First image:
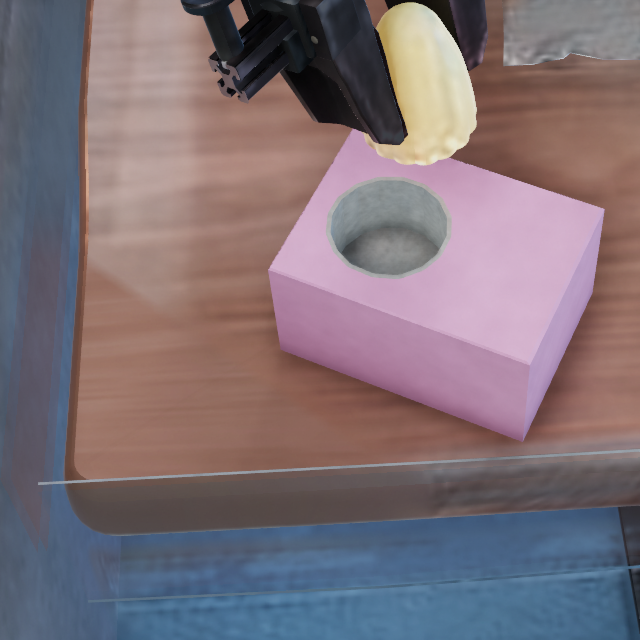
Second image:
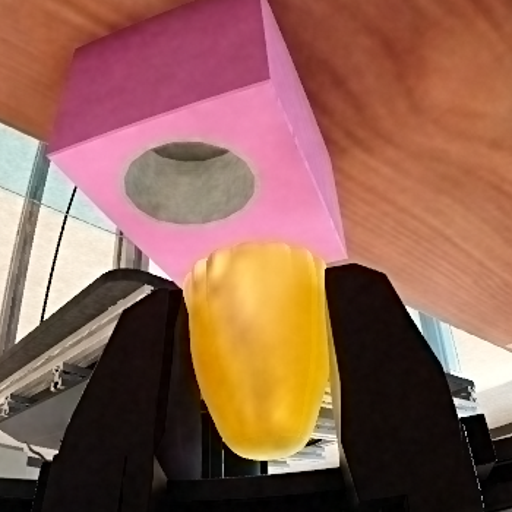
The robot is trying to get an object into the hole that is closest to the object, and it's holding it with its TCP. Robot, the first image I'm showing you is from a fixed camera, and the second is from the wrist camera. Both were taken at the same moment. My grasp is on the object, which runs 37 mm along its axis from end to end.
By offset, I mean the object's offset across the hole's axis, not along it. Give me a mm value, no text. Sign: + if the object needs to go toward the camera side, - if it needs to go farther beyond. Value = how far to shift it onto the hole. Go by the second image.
-3.3

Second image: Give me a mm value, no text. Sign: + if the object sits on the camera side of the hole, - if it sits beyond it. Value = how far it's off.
3.3

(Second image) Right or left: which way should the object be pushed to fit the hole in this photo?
It should be pushed to the left.

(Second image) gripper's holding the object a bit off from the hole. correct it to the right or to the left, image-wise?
to the left

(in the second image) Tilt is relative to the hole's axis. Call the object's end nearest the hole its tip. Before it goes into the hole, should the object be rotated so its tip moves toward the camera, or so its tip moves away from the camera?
It should be rotated so its tip moves toward the camera.

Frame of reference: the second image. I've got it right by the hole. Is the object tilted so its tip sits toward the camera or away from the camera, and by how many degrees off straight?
Tip away from the camera, 5°
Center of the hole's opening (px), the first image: x=388, y=226
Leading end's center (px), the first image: x=418, y=123
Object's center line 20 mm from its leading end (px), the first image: x=413, y=67
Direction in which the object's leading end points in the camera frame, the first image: [0.12, 0.60, 0.79]
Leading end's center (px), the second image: x=255, y=283
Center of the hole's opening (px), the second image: x=188, y=187
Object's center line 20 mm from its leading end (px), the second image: x=262, y=371
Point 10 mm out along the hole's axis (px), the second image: x=187, y=220
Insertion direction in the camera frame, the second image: [-0.04, -0.83, 0.56]
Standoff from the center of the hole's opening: 28.5 mm
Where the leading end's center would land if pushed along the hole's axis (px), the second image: x=249, y=177
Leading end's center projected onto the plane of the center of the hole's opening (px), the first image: x=419, y=190

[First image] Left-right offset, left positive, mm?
-8.8 mm
